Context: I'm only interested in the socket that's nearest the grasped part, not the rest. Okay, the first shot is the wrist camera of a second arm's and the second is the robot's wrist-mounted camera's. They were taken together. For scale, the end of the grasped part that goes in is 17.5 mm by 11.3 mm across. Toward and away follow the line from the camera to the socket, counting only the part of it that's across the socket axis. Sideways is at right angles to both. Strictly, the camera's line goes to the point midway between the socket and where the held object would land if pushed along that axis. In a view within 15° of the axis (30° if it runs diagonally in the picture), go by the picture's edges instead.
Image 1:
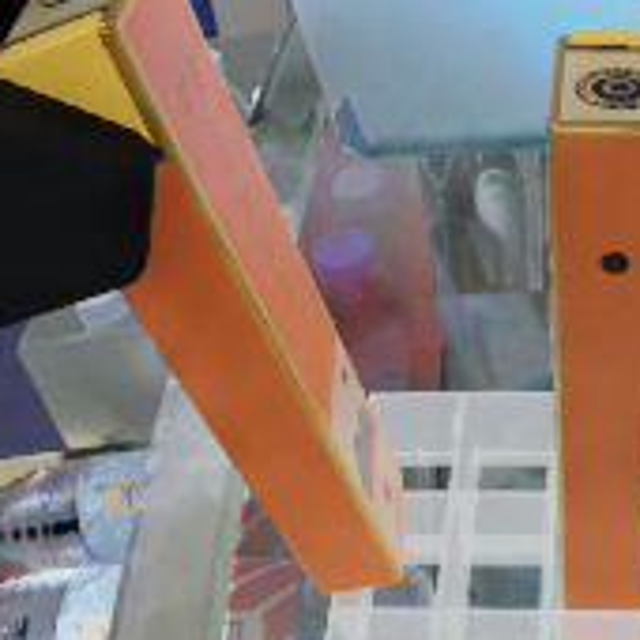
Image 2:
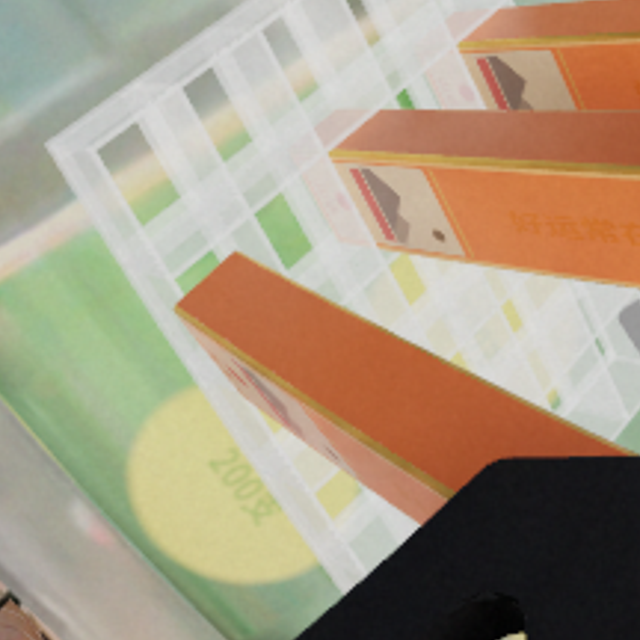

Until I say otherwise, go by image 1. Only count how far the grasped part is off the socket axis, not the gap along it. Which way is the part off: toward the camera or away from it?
Away from the camera, 1.4 mm.
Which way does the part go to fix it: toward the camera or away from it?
Toward the camera, 1.4 mm.
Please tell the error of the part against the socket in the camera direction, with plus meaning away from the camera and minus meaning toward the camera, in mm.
+1.4 mm
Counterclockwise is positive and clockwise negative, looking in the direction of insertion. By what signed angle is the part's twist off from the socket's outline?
+7°
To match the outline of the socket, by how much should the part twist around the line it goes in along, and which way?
Clockwise, 7°.
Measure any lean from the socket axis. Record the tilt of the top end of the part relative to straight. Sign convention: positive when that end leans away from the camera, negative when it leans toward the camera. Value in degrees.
-2°
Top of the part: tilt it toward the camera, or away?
Away
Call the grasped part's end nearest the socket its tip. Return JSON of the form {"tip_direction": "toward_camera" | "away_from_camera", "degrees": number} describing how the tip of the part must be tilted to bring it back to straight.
{"tip_direction": "toward_camera", "degrees": 2}
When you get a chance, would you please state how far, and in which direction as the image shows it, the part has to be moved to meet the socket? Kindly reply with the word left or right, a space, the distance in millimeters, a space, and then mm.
right 3.2 mm
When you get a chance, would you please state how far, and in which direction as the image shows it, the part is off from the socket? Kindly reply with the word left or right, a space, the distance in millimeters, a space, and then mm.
left 3.2 mm
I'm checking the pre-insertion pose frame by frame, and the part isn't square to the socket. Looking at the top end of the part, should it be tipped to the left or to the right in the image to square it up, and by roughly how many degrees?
To the right, about 8°
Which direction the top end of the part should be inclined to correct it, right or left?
It should be inclined to the right.
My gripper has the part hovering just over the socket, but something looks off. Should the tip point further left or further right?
Further left.
